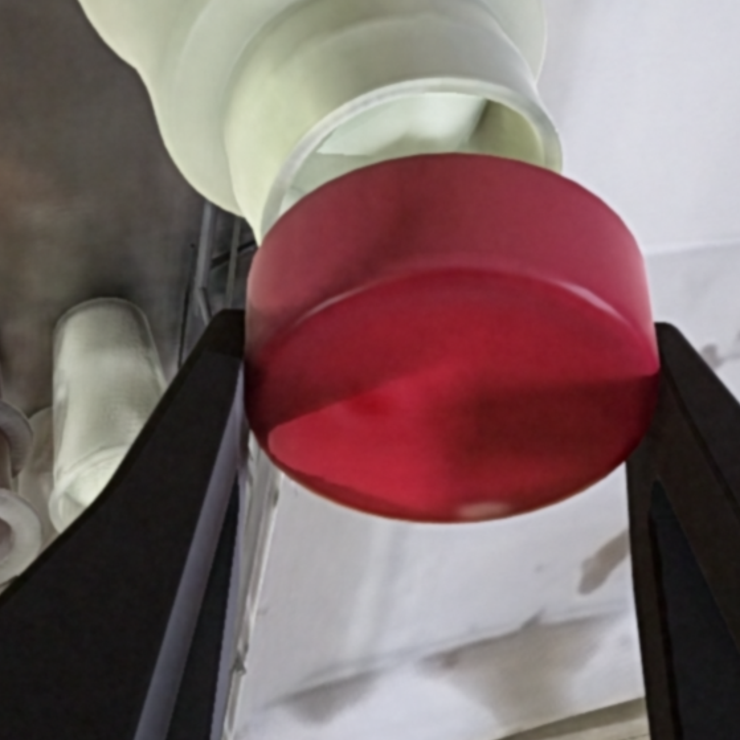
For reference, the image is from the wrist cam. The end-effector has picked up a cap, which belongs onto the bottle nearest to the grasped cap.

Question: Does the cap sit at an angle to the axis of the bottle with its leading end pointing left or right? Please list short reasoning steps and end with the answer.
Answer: Leading end at (447, 296)
10 mm back along its center line: (450, 378)
If it were straight, that would be at (480, 372)
The difference has a component of 30.4 px left
At about 10.93 px/mm, that's 30.4 / 10.93 = 2.8 mm
Its tail end leans asin(2.8 / 10) = 16° that way, so its leading end points right
So: right
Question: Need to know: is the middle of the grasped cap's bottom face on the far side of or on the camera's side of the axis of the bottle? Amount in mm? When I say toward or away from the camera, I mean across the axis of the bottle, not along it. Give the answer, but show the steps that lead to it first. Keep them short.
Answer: Leading end at (447, 296), bottle at (415, 205)
Gap along the axis ≈ 13.5 mm
Pushed straight on, it lands at (407, 205)
Its miss has a component of 3.3 px towards the camera
Scale that way ≈ 6.8 px/mm
Offset = 3.3 / 6.8 = 0.5 mm
So: 0.5 mm to the camera's side
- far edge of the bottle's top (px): (457, 301)
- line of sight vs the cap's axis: 48°
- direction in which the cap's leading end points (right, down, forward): [-0.02, -0.66, 0.75]
